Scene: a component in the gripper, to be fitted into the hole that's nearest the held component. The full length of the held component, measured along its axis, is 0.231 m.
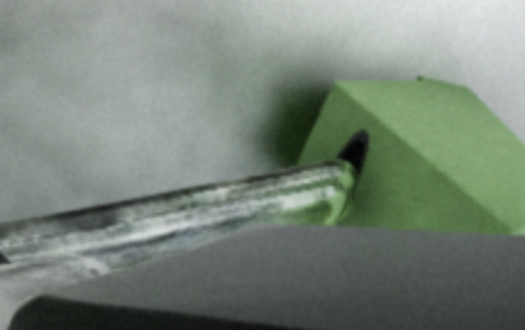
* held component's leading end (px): (349, 201)
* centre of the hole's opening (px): (338, 184)
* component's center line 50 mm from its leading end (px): (156, 230)
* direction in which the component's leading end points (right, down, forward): [0.63, -0.12, 0.77]
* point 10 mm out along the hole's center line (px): (307, 189)
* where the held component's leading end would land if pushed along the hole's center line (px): (356, 200)
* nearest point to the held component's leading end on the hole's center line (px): (331, 185)
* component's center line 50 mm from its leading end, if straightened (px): (155, 237)
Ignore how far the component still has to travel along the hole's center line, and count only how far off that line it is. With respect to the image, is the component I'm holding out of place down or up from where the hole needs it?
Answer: down
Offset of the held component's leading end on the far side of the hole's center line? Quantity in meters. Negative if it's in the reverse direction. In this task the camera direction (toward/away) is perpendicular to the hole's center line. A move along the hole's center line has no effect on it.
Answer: -0.0041
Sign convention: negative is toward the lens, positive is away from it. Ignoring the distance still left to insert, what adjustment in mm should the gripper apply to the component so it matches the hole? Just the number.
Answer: 4.1
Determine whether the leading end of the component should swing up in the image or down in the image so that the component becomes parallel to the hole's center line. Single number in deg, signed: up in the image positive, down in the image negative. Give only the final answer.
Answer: 1.2
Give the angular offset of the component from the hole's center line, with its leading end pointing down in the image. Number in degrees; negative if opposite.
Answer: 1.2
